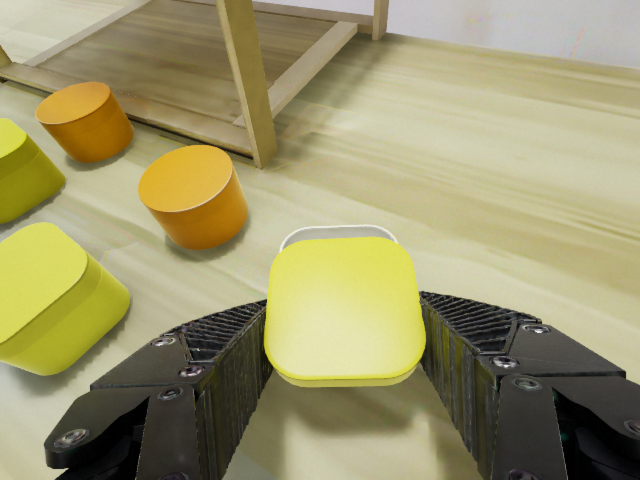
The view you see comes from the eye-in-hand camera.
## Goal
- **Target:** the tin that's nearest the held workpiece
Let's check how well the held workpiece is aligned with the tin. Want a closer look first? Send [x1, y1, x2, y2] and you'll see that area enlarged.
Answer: [170, 90, 560, 480]
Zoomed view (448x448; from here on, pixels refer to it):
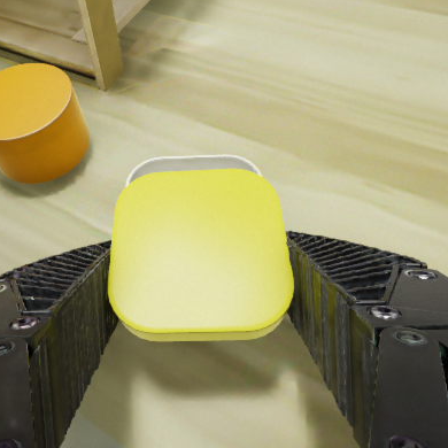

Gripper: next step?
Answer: Shift the held workpiece 17 mm farther from the camera. Then slide it straight on.

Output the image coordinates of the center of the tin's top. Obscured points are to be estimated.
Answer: (193, 211)

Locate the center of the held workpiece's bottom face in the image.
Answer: (198, 254)

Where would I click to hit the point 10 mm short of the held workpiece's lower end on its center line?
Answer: (197, 242)

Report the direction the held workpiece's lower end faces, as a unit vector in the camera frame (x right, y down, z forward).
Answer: [0.09, 0.57, 0.82]

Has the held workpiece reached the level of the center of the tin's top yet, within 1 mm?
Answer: yes

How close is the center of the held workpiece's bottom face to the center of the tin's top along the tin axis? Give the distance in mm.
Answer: 1 mm

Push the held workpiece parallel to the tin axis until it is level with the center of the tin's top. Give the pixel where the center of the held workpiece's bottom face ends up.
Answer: (198, 255)

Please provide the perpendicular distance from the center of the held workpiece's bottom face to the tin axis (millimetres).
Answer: 17
